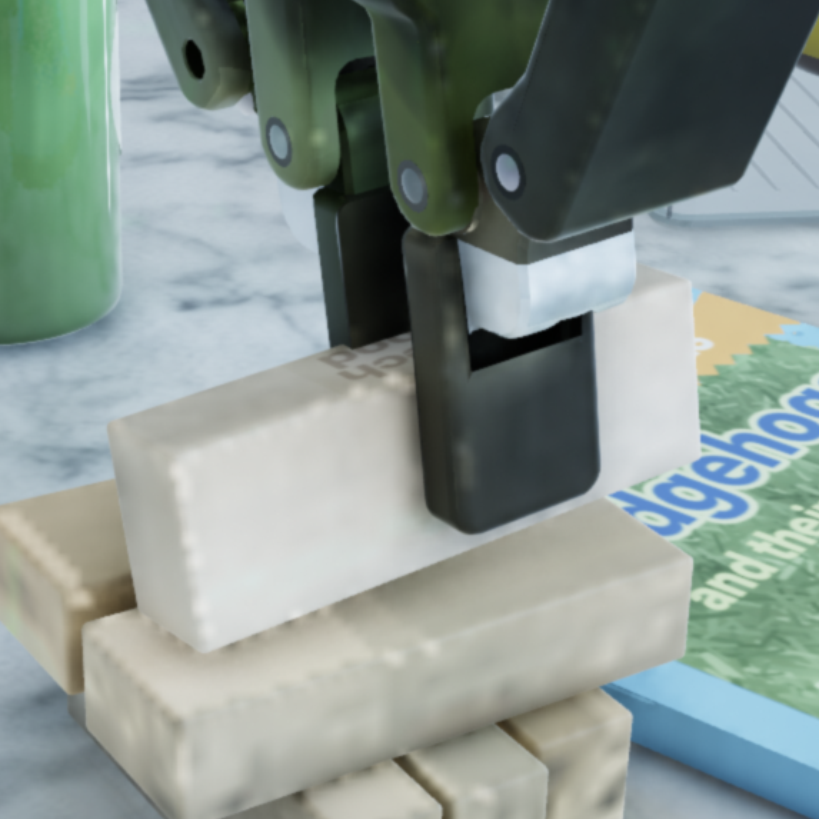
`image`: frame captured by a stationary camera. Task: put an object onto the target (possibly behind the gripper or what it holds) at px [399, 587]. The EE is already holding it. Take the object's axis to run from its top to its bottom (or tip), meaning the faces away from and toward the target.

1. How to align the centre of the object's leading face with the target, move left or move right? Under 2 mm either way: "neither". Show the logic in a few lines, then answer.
Bottom at (432, 533), target at (399, 587)
Gap along the axis ≈ 6.7 mm
Pushed straight on, it lands at (430, 580)
Its miss has a component of 31.2 px right
Scale that way ≈ 8.05 px/mm
Offset = 31.2 / 8.05 = 3.9 mm
So: Left
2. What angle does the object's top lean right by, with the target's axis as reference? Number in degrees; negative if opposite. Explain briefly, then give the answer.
Bottom at (432, 533)
10 mm back along its center line: (425, 459)
If it were straight, that would be at (435, 461)
The difference has a component of 10.6 px left
At about 8.23 px/mm, that's 10.6 / 8.23 = 1.3 mm
Its top leans asin(1.3 / 10) = 7° that way, so its bottom points right
So: -7
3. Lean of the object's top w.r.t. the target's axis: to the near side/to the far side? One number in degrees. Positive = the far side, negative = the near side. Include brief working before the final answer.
Bottom at (432, 533)
10 mm back along its center line: (425, 459)
If it were straight, that would be at (435, 461)
The difference has a component of 1.8 px to the far side
At about 3.75 px/mm, that's 1.8 / 3.75 = 0.5 mm
Its top leans asin(0.5 / 10) = 3° that way, so its bottom points to the near side
So: 3
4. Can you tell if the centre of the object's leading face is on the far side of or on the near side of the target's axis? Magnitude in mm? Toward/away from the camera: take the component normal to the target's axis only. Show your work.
Bottom at (432, 533), target at (399, 587)
Gap along the axis ≈ 6.7 mm
Pushed straight on, it lands at (430, 580)
Its miss has a component of 9.0 px to the far side
Scale that way ≈ 4.04 px/mm
Offset = 9.0 / 4.04 = 2.2 mm
So: Far side, 2.2 mm
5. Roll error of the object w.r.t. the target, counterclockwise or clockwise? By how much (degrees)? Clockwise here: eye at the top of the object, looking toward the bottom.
Counterclockwise, 1°
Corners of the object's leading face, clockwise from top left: (137, 612), (629, 427), (703, 460), (200, 658)
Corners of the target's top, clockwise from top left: (73, 621), (580, 475), (701, 556), (178, 724)
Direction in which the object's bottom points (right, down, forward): [0.08, 0.90, 0.42]
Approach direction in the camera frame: [-0.05, 0.88, 0.47]
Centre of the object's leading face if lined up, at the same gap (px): (400, 540)
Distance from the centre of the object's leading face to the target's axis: 4.5 mm
